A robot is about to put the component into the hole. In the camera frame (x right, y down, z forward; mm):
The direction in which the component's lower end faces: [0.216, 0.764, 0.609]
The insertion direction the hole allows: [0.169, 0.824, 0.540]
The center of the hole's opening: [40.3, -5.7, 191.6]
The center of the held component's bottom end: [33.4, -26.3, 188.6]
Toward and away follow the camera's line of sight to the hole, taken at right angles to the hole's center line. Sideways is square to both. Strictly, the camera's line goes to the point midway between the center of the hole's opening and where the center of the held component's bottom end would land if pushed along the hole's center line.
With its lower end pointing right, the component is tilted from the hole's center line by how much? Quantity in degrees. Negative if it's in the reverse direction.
2
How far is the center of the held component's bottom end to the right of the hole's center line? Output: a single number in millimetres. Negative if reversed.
-5
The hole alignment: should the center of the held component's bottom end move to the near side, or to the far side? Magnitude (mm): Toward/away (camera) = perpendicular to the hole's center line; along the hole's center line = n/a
Near side, 8 mm
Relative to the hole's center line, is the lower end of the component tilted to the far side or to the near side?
Far side
